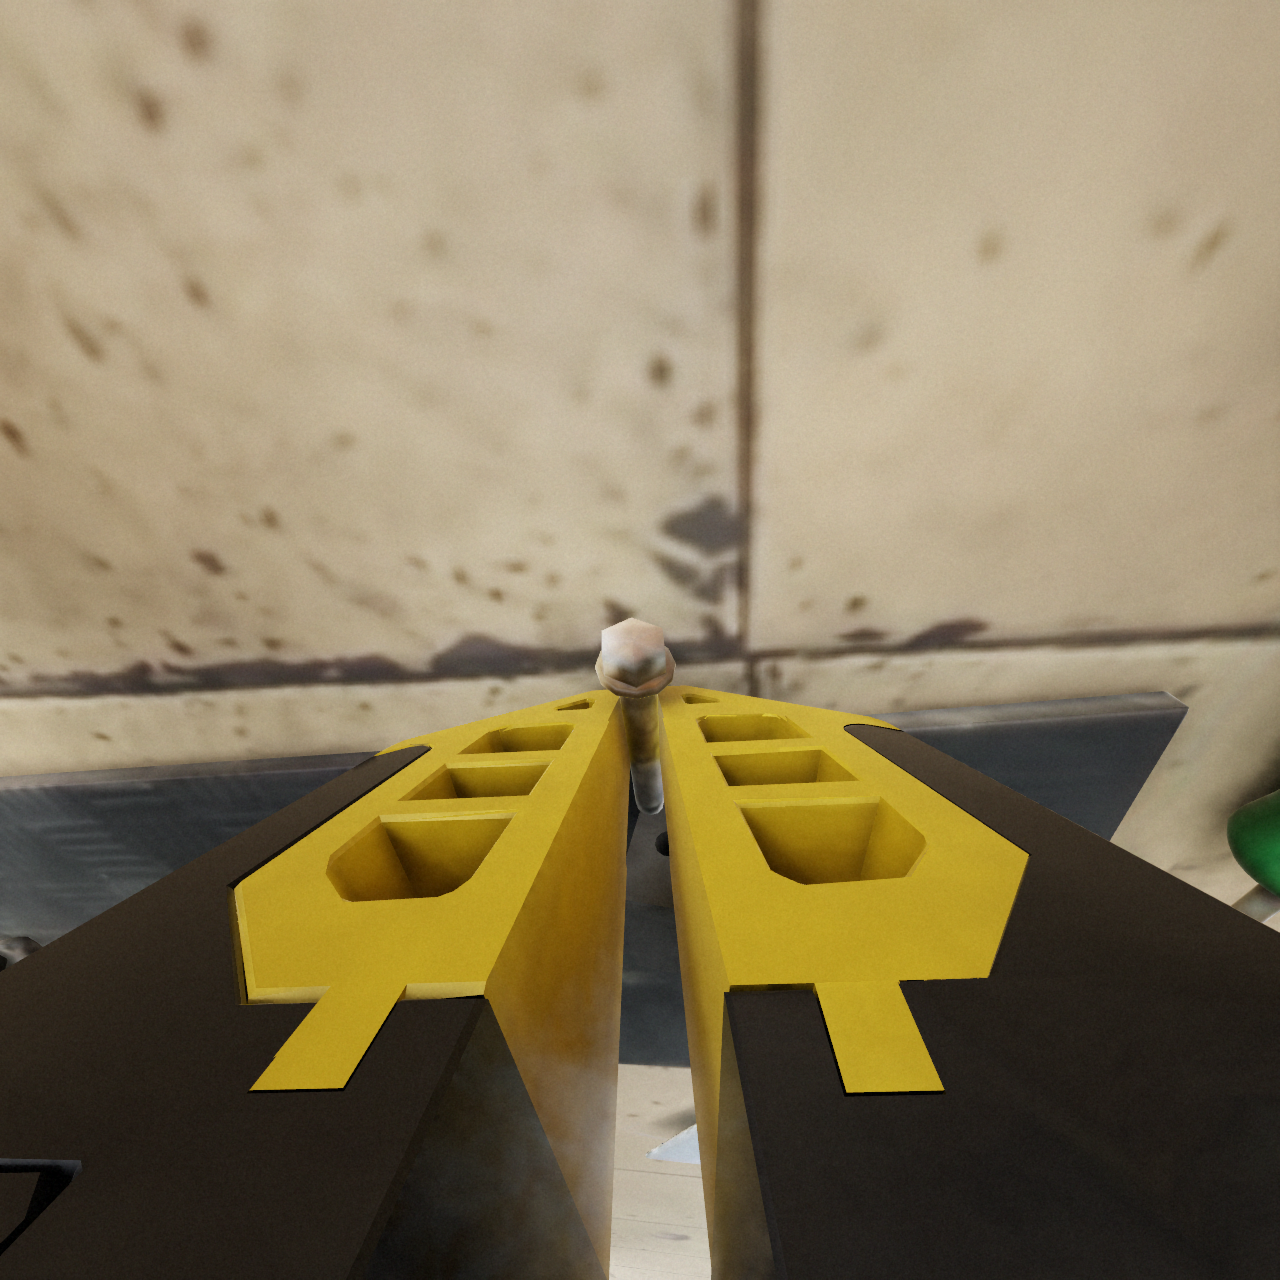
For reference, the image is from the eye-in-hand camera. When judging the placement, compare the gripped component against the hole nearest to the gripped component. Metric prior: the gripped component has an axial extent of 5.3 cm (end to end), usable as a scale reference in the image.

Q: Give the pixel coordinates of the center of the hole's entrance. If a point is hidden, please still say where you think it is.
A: x=669, y=843
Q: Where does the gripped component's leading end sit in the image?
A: x=649, y=801
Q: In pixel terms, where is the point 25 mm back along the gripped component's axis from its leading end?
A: x=643, y=744
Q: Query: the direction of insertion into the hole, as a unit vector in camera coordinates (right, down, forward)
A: [0.17, 0.84, 0.52]
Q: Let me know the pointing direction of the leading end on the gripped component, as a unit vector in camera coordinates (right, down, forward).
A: [0.06, 0.68, 0.73]
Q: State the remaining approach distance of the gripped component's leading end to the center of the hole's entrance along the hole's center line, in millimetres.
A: 12 mm
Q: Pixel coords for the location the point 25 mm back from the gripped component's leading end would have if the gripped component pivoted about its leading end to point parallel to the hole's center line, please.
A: x=629, y=717
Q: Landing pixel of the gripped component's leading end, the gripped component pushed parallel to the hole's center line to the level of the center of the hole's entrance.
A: x=657, y=834
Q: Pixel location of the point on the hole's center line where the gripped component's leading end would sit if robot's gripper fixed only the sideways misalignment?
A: x=662, y=810
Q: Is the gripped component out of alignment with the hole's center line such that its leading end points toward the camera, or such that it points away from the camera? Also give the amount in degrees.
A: Away, 16°
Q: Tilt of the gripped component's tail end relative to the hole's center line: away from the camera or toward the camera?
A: Toward
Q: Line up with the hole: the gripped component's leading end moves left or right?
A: Right
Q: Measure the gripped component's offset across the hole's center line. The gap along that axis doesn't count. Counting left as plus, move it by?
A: -2 mm
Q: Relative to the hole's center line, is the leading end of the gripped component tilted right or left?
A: Left
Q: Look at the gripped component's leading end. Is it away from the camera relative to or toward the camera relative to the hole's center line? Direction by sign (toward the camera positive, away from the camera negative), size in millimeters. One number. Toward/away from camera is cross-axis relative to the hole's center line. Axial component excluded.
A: -3
